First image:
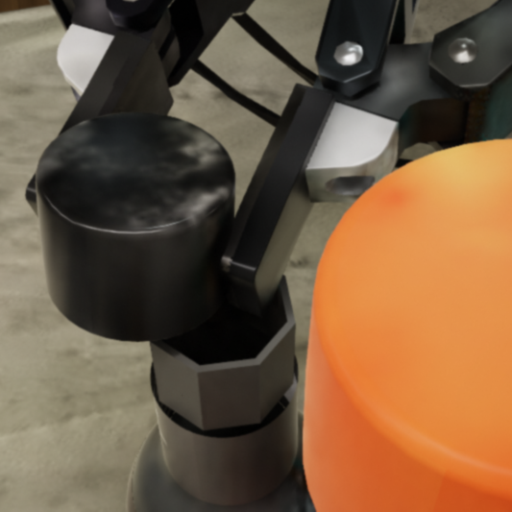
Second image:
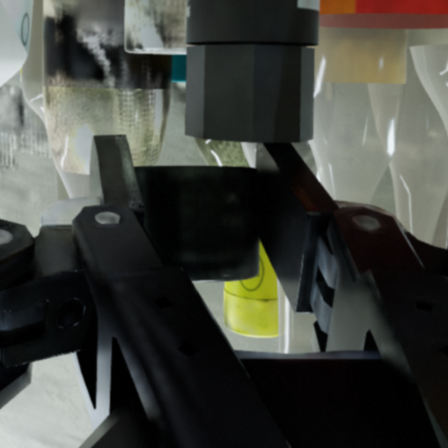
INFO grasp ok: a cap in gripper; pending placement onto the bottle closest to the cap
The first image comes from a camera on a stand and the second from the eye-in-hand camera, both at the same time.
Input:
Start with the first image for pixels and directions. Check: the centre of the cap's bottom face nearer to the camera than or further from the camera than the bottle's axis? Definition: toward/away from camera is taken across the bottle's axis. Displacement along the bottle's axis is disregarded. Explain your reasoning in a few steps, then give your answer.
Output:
The first image: leading end at (139, 273), bottle at (218, 307)
The second image: leading end at (185, 167), bottle at (247, 137)
Let g be the gap along the axis, d the offset away from the first image's camera, and s the offset to the right in the first image
s ≈ -13.7 mm
In the first image it looks 7.0 mm out along the axis: 0.59 g + 0.8 d + 0.05 s = 7.0
In the second image it looks 7.7 mm out along the axis: 1.0 g + 0.07 d + 0.02 s = 7.7
Solving: g = 7.7 mm, d = 3.9 mm
Answer: further
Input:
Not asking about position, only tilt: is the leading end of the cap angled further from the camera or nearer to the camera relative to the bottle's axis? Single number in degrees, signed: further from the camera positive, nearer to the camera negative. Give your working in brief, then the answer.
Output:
If it were straight, the cap would be seen about 39° from end-on
It's seen about 46° from end-on
Its rear end leans 46 - 39 = 7° further from the camera, so its leading end points nearer to the camera
Answer: -7
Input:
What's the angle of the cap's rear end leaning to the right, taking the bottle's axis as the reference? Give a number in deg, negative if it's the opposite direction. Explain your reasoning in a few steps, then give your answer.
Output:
Leading end at (139, 273)
20 mm back along its center line: (137, 186)
If it were straight, that would be at (126, 197)
The difference has a component of 11.9 px to the right
At about 6.09 px/mm, that's 11.9 / 6.09 = 2.0 mm
Its rear end leans asin(2.0 / 20) = 6° that way, so its leading end points to the left
Answer: +6
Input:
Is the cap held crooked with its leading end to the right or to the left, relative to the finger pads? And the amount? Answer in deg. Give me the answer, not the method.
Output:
1 degree left
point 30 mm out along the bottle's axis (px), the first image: (211, 196)
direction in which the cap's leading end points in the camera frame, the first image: [-0.05, 0.74, 0.67]
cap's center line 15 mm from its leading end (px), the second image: (186, 233)
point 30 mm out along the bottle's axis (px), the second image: (245, 268)
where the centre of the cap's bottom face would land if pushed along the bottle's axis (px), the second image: (185, 134)
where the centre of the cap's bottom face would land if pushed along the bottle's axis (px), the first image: (143, 299)
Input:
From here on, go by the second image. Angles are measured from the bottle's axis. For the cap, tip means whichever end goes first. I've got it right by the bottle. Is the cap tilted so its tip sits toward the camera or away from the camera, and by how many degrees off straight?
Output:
Tip away from the camera, 9°
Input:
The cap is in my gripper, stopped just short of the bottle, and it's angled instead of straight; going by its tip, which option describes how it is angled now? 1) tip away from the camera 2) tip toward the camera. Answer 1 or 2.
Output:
1
